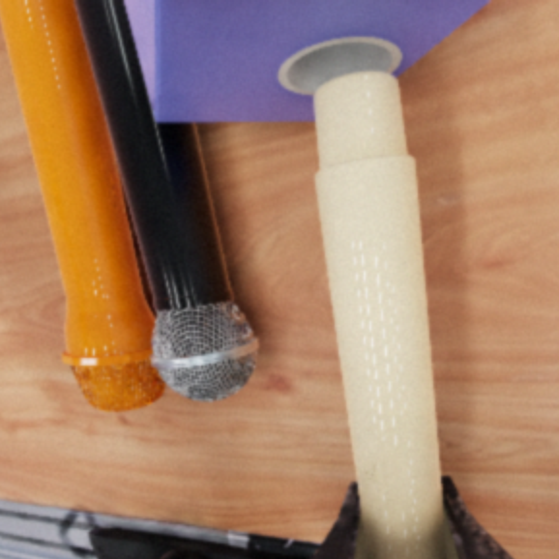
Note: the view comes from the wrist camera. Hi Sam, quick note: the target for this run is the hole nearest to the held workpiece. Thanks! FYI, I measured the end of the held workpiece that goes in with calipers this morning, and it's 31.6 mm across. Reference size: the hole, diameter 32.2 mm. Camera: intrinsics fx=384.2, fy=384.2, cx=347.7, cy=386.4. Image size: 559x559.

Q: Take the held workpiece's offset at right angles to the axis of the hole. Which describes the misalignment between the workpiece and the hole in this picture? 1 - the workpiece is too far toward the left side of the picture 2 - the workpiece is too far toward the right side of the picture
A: 2
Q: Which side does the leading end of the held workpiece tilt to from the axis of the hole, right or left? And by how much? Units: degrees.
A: 0°
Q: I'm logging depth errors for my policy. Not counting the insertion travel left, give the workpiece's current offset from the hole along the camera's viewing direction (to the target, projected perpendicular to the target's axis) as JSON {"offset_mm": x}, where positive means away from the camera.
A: {"offset_mm": -6}
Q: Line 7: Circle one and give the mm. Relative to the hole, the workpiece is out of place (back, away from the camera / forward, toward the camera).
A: Forward, toward the camera, 6 mm
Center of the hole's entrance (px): [339, 70]
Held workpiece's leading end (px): [355, 88]
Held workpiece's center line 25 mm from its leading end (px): [365, 183]
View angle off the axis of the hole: 71°
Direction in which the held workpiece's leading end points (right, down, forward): [-0.14, -0.93, -0.34]
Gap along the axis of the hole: 0.007 m
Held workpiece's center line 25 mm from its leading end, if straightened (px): [365, 183]
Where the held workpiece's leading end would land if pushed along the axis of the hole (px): [351, 58]
